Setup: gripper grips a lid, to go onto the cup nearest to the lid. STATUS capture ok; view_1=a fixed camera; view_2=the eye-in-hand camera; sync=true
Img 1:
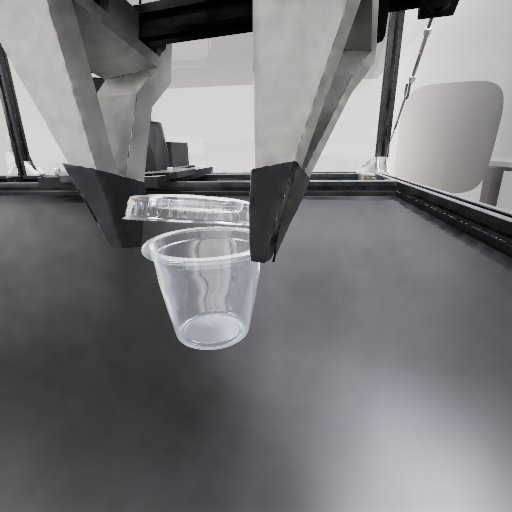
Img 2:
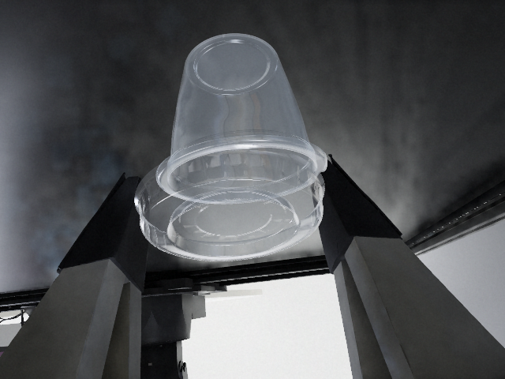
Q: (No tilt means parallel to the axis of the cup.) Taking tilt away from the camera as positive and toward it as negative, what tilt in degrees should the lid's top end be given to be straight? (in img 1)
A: -12°
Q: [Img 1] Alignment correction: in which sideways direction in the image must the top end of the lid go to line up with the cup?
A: Left
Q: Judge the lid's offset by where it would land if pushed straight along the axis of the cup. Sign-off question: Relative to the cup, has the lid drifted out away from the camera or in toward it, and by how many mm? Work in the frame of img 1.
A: Out away from the camera, 1.4 mm
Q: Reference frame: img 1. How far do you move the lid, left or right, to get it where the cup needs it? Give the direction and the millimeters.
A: 3.2 mm right
